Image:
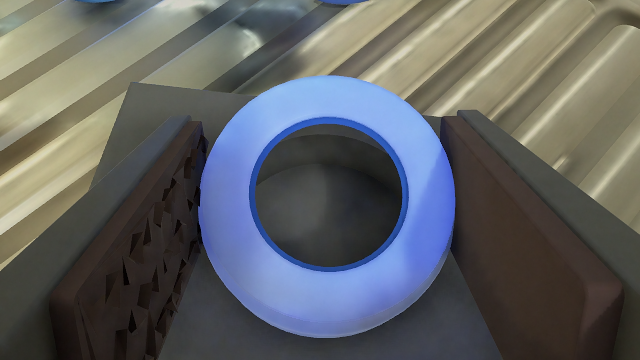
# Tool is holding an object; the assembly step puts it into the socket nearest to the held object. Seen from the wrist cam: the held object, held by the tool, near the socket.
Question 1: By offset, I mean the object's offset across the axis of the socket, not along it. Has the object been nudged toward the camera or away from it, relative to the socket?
Toward it
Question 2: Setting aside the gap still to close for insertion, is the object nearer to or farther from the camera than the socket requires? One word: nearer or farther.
nearer
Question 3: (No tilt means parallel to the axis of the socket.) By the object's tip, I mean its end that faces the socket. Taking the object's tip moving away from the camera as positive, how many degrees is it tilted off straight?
15°
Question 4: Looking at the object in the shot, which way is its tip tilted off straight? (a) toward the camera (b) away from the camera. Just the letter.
b
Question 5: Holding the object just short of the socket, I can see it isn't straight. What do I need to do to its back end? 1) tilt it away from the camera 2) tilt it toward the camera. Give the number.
1
